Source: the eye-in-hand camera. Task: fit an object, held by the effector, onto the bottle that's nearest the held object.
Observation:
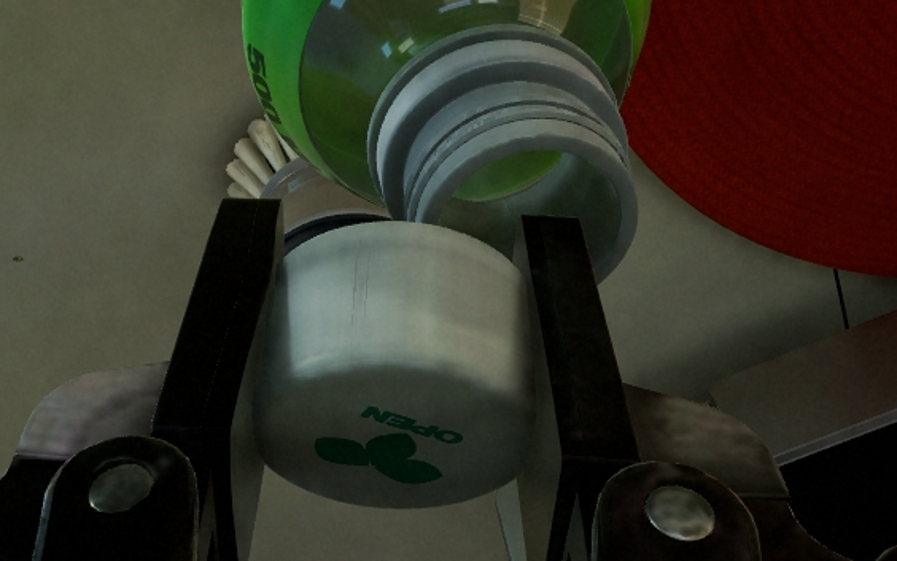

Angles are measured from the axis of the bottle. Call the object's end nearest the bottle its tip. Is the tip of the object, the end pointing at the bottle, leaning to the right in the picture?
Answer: Yes
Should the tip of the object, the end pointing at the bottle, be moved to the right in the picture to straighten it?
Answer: No
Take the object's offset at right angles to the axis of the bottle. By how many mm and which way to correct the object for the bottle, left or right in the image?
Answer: 16 mm right
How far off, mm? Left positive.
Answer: 16 mm
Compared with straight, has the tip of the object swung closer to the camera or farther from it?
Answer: closer
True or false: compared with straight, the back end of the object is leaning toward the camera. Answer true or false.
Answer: false
